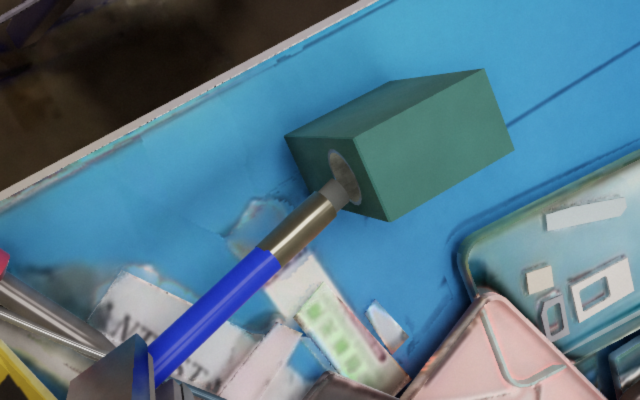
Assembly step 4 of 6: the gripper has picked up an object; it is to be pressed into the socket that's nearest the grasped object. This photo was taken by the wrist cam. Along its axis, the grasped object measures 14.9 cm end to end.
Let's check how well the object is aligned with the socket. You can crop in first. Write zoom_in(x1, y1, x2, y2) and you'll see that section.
zoom_in(190, 120, 380, 310)
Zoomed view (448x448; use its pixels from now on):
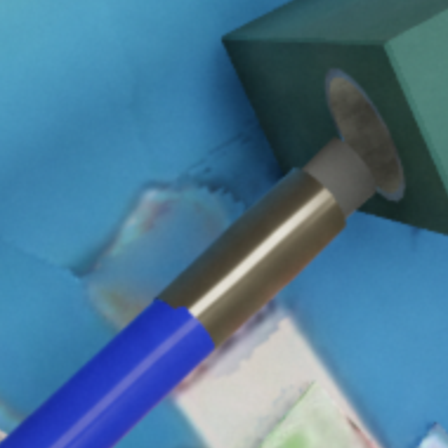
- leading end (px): (354, 165)
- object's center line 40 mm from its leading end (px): (101, 403)
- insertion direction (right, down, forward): [0.84, -0.47, 0.28]
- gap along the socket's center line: 3.0 mm
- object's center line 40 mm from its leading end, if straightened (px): (48, 335)
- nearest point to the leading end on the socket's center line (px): (342, 147)
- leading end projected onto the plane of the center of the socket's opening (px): (375, 153)
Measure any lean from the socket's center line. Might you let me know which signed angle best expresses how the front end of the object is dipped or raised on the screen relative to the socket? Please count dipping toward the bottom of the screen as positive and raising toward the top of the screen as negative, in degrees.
-13°
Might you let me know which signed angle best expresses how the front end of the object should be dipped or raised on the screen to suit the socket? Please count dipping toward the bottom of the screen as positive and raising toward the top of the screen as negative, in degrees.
+13°
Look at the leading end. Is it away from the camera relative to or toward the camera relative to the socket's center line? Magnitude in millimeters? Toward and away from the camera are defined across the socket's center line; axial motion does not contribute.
toward, 0.5 mm
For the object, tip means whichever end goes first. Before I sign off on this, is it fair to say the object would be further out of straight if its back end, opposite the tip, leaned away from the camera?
No
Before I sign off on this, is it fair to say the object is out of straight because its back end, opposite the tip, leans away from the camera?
No
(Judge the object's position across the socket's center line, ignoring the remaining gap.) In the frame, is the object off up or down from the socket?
down
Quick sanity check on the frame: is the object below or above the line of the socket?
Below
